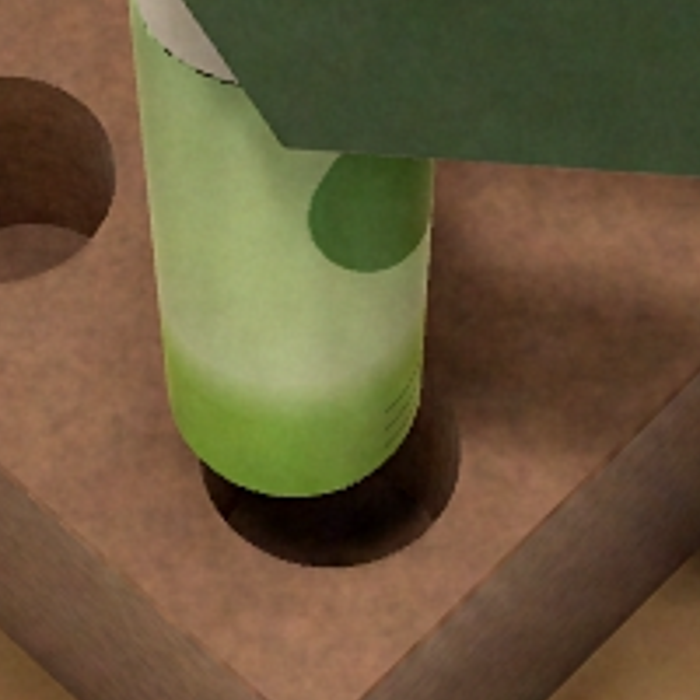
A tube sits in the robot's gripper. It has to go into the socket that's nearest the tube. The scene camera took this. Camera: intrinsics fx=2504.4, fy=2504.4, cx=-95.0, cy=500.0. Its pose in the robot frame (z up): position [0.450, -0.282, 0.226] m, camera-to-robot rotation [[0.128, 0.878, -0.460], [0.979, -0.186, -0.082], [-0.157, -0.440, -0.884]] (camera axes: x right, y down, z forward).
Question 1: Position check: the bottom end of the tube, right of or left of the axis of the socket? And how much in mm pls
Left, 3 mm

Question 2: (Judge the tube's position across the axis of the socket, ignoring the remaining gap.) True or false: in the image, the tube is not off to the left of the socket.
False

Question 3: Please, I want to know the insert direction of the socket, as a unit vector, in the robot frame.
[0.00, 0.00, -1.00]

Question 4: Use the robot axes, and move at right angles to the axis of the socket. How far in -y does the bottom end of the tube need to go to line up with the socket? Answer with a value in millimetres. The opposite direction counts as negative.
-2

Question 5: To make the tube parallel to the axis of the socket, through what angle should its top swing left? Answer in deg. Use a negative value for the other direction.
+1

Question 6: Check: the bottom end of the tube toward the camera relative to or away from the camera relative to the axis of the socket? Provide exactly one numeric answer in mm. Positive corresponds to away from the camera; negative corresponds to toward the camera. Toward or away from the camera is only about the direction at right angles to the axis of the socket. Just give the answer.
+1

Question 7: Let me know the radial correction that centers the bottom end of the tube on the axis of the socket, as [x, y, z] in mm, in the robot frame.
[1.5, 2.4, 0.0]

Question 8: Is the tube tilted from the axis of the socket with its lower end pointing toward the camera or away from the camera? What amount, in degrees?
Away, 1 degree

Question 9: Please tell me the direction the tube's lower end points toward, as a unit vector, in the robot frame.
[-0.01, -0.01, -1.00]
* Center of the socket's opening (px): (328, 446)
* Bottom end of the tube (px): (293, 393)
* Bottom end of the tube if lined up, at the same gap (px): (328, 404)
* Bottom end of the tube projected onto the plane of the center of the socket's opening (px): (295, 435)
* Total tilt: 1 degree
